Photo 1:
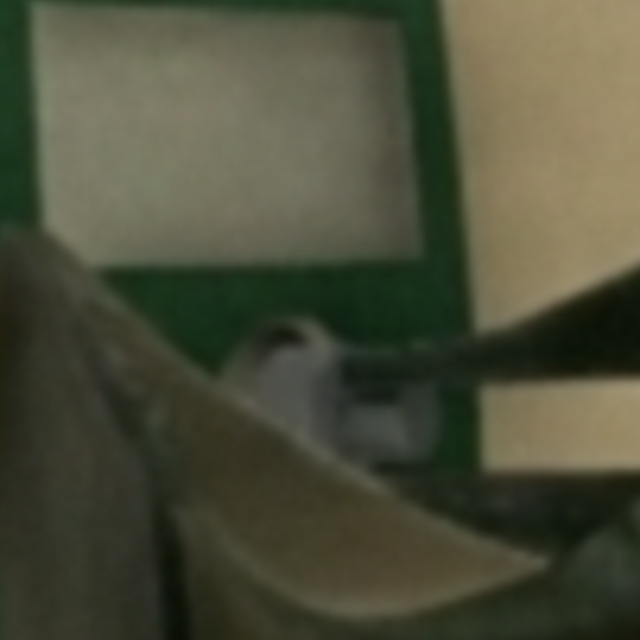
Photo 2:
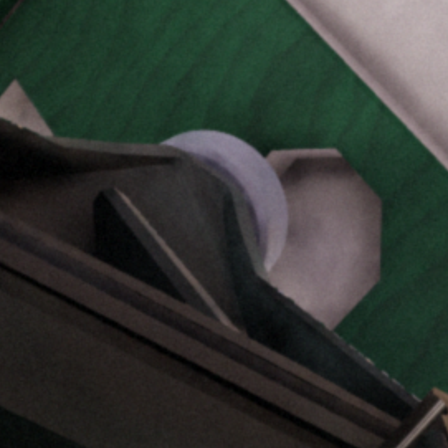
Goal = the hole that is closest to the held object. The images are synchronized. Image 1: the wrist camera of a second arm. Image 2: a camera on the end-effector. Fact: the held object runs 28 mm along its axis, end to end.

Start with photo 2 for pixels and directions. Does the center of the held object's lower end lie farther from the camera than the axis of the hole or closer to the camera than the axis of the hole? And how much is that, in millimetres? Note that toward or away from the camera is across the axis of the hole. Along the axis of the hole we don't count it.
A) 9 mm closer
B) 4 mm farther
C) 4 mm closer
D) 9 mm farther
D

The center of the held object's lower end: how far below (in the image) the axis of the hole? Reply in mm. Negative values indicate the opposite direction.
-1

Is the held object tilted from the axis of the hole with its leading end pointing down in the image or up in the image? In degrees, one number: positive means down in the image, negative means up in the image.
-18

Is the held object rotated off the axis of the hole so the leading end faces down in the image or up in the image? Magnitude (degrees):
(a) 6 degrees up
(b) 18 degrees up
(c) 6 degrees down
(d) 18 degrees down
b

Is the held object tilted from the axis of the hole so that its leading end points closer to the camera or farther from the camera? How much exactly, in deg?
farther, 18 degrees

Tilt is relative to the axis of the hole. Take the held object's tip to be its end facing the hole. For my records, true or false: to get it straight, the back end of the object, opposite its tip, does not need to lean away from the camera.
False
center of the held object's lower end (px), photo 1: (287, 419)
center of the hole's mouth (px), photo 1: (293, 397)
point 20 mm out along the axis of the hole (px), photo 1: (350, 389)
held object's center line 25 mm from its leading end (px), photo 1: (407, 419)
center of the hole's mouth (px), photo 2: (296, 238)
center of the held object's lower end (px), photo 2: (210, 210)
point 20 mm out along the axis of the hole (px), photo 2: (227, 223)
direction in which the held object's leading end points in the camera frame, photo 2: [0.37, -0.07, 0.93]
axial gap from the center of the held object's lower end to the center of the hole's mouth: 12 mm
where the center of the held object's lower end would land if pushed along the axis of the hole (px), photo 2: (250, 219)
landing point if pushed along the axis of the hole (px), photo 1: (255, 422)

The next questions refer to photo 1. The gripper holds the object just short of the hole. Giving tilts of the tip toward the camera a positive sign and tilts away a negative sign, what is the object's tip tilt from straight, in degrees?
+24°
